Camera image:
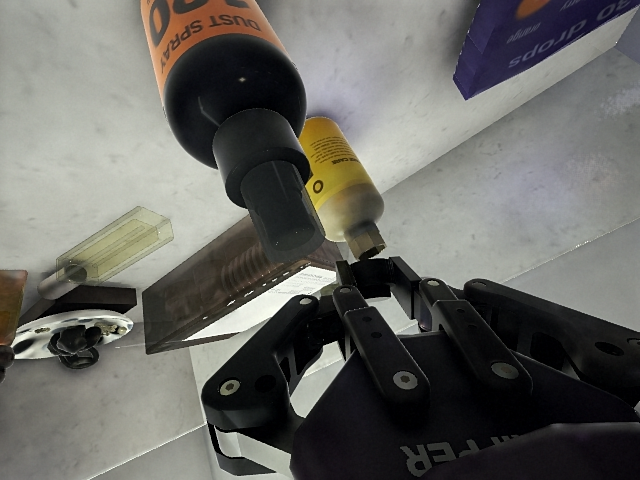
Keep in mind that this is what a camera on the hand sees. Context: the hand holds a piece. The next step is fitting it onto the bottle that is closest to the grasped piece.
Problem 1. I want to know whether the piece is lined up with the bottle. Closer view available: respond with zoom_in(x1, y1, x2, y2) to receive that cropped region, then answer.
zoom_in(290, 200, 400, 310)
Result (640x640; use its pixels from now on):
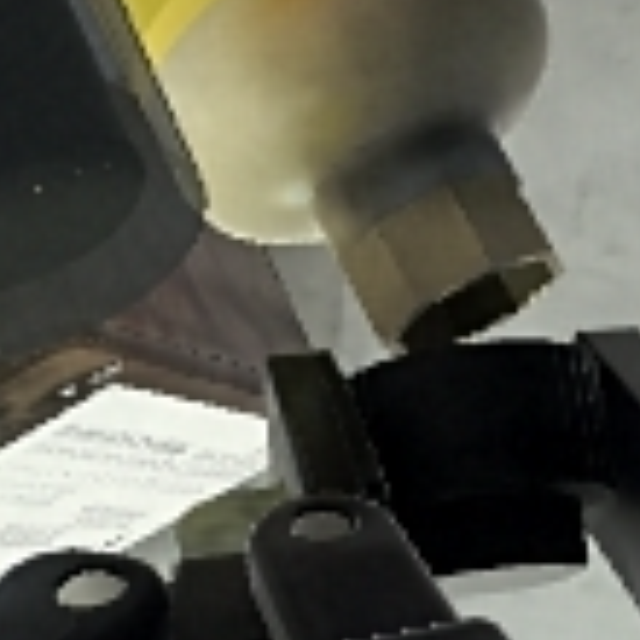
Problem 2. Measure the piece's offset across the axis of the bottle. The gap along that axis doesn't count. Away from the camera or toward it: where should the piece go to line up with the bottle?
Away from it
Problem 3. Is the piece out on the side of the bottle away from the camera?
No
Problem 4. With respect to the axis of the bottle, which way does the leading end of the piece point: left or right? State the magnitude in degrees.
Right, 18°
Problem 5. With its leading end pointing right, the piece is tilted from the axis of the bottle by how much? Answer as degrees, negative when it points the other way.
18
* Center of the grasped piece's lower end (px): [458, 379]
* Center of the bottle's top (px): [475, 307]
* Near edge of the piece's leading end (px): [438, 345]
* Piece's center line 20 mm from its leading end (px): [492, 576]
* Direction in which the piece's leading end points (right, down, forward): [-0.10, -0.93, 0.36]
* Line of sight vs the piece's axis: 75°
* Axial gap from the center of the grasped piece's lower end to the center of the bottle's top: 8.0 mm
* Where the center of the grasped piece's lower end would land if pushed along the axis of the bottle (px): [423, 313]
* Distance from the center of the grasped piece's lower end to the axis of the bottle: 8.8 mm
